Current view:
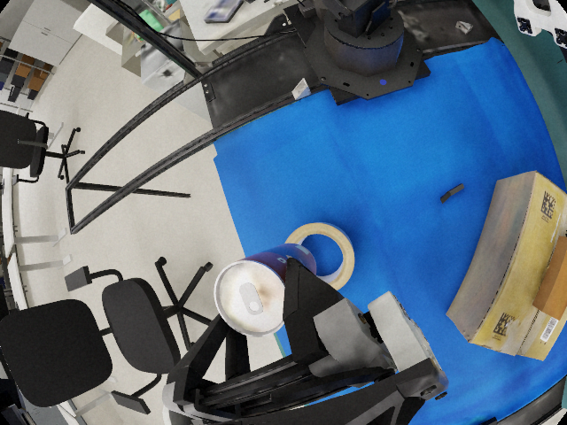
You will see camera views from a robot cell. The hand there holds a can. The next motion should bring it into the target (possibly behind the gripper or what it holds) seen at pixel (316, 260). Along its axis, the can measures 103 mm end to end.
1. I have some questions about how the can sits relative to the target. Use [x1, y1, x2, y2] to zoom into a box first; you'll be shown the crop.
[240, 190, 390, 340]
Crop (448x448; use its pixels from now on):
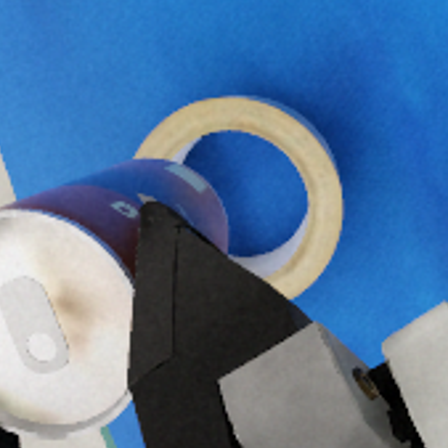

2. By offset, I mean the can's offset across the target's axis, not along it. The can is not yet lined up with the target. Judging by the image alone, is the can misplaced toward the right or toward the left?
Toward the left

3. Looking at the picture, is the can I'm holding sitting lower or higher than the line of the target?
higher

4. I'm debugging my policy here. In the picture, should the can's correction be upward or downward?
Downward

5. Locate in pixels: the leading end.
(155, 231)

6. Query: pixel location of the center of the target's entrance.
(228, 209)

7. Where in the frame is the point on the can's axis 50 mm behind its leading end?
(108, 268)

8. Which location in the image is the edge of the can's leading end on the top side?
(156, 158)

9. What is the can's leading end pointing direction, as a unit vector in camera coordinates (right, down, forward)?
[0.29, 0.02, 0.96]

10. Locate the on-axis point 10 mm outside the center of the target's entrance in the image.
(225, 213)

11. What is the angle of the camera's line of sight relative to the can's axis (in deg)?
19.2°

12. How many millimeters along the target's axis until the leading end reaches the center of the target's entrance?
Hard to tell from nearly end-on: probably 94 to 129 mm. A look from the side would help.

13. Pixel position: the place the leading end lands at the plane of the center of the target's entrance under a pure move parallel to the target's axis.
(208, 183)

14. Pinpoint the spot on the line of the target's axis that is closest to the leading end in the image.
(184, 269)
